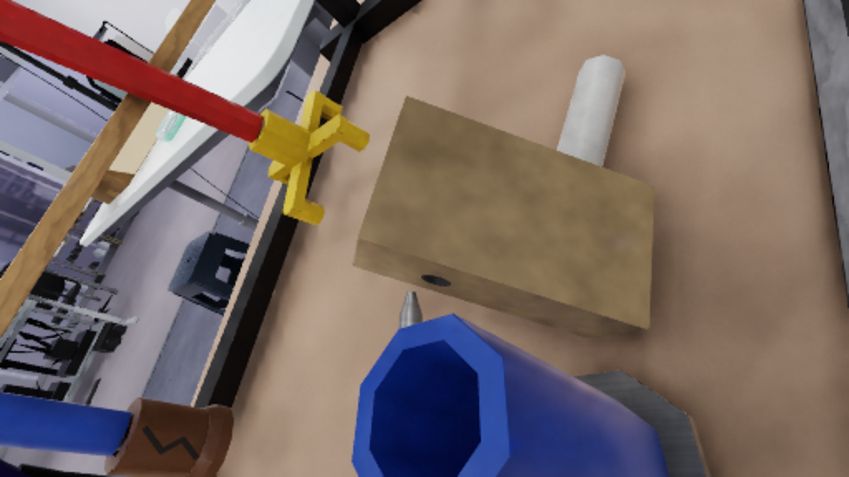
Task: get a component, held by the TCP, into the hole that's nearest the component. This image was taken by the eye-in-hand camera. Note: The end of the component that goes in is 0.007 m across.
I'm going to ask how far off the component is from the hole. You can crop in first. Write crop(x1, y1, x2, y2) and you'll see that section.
crop(360, 230, 530, 400)
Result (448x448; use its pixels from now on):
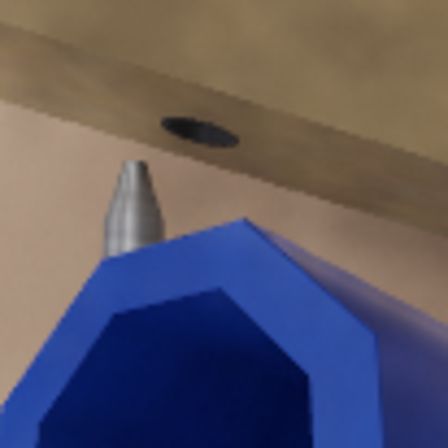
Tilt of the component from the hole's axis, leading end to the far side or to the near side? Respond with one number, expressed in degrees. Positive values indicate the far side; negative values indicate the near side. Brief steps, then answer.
If it were straight, the component would be seen about 76° from end-on
It's seen about 79° from end-on
Its back end leans 79 - 76 = 3° to the far side, so its leading end points to the near side
Answer: -3
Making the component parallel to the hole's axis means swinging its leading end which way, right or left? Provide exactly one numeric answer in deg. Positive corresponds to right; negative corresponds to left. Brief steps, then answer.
Leading end at (135, 162)
10 mm back along its center line: (133, 249)
If it were straight, that would be at (112, 246)
The difference has a component of 21.1 px right
At about 8.81 px/mm, that's 21.1 / 8.81 = 2.4 mm
Its back end leans asin(2.4 / 10) = 14° that way, so its leading end points left
Answer: 14
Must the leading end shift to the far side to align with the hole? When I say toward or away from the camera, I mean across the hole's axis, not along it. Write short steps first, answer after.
Leading end at (135, 162), hole at (199, 132)
Gap along the axis ≈ 3.1 mm
Pushed straight in, it lands at (141, 137)
Its miss has a component of 19.6 px to the far side
Scale that way ≈ 2.4 px/mm
Offset = 19.6 / 2.4 = 8.2 mm
Answer: no
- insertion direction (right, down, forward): [0.24, -0.90, 0.37]
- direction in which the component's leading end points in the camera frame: [0.01, -0.95, 0.32]
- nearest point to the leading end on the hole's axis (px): (193, 159)
